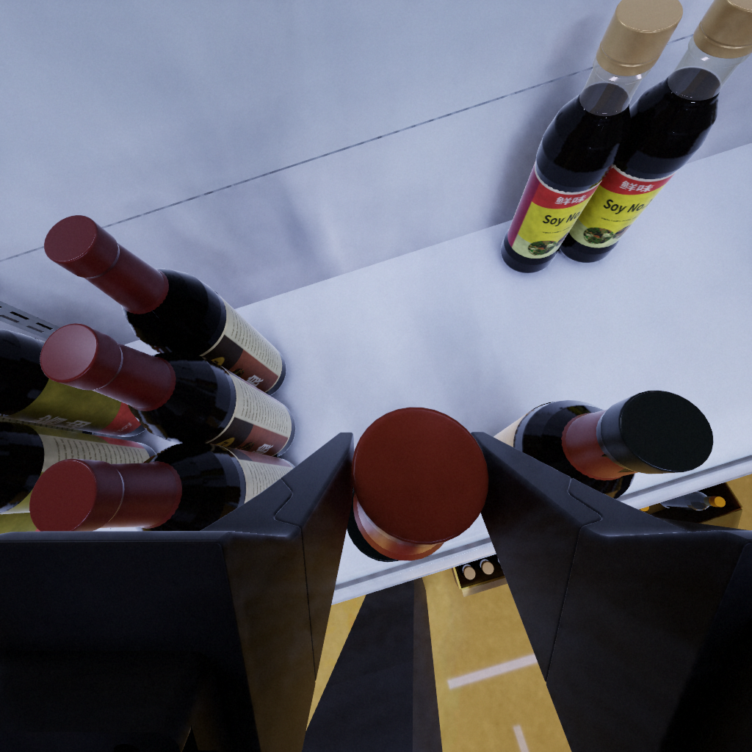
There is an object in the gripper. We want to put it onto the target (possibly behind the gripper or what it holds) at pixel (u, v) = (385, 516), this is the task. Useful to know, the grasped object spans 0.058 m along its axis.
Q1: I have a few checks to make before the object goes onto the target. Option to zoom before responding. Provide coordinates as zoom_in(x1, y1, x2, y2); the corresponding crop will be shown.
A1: zoom_in(300, 430, 530, 660)
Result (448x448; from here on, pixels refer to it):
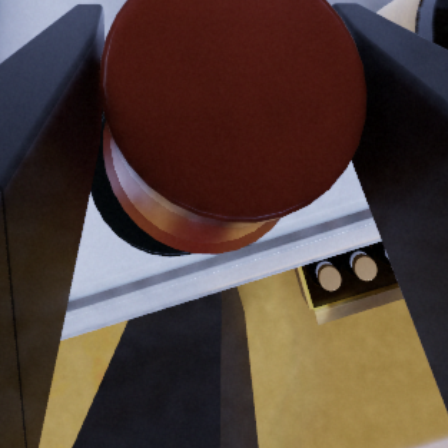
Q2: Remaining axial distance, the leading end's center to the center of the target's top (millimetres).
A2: Hard to tell when looking along the axis: about 0 to 9 mm. A look from the side would settle it.
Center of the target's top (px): [166, 167]
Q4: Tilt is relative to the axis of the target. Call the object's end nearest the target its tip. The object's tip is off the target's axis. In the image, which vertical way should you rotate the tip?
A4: Up
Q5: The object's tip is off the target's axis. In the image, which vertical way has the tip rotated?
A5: Down
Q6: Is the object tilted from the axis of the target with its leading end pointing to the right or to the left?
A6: Left
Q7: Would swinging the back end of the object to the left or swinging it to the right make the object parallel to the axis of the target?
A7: Left
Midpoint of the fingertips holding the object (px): [201, 35]
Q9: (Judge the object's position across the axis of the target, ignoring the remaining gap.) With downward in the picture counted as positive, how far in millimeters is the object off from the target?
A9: -5.0 mm
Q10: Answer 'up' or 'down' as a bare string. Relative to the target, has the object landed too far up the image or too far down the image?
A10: up
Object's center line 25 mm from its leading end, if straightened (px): [197, 151]
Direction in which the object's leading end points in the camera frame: [0.00, 0.47, 0.88]
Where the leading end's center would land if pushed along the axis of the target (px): [203, 141]
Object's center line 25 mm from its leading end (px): [212, 118]
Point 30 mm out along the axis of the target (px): [151, 183]
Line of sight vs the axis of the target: 6°
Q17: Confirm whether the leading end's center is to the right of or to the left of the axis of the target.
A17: Right
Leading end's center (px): [202, 143]
